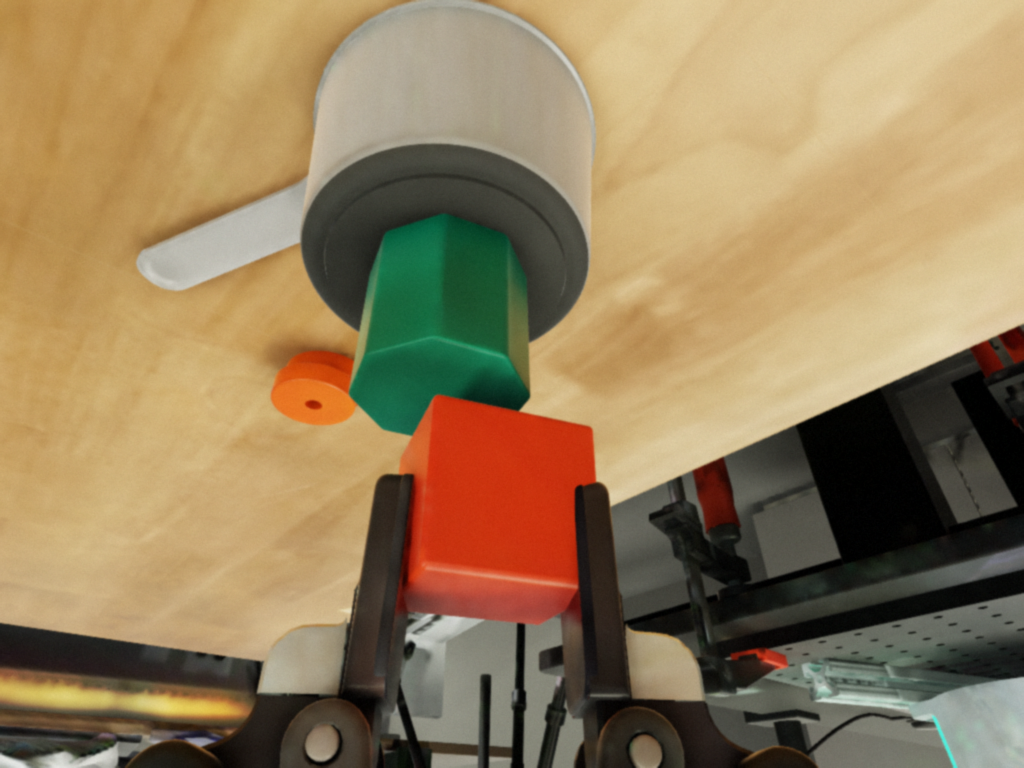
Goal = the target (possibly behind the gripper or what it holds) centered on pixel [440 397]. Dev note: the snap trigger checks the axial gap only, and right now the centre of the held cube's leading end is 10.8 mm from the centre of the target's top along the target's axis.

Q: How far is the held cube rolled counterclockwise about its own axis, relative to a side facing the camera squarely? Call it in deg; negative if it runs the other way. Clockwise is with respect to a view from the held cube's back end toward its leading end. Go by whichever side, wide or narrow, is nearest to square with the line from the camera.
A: -19
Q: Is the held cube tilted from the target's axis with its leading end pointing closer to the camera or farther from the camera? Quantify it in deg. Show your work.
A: If it were straight, the held cube would be seen about 59° from end-on
It's seen about 61° from end-on
Its back end leans 61 - 59 = 2° farther from the camera, so its leading end points closer to the camera
Answer: 2° closer
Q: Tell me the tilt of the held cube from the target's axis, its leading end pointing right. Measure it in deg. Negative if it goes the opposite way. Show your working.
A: Leading end at (493, 440)
30 mm back along its center line: (489, 585)
If it were straight, that would be at (491, 583)
The difference has a component of 1.8 px left
At about 5.49 px/mm, that's 1.8 / 5.49 = 0.3 mm
Its back end leans asin(0.3 / 30) = 1° that way, so its leading end points right
Answer: 1
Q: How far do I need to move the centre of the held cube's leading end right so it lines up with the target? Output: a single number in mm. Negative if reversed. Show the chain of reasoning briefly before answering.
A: Leading end at (493, 440), target at (440, 397)
Gap along the axis ≈ 10.8 mm
Pushed straight on, it lands at (493, 398)
Its miss has a component of 53.5 px right
Scale that way ≈ 4.56 px/mm
Offset = 53.5 / 4.56 = 11.7 mm
Answer: -11.7
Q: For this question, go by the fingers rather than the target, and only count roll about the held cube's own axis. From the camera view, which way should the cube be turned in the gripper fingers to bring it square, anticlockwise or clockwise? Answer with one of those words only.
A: anticlockwise
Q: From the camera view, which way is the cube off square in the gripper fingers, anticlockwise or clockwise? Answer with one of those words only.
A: clockwise
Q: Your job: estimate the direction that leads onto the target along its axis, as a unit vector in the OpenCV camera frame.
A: [-0.01, -0.81, 0.59]
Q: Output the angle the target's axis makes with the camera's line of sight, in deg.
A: 55
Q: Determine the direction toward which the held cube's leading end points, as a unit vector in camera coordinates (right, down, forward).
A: [0.01, -0.83, 0.56]
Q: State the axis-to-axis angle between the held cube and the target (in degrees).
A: 2
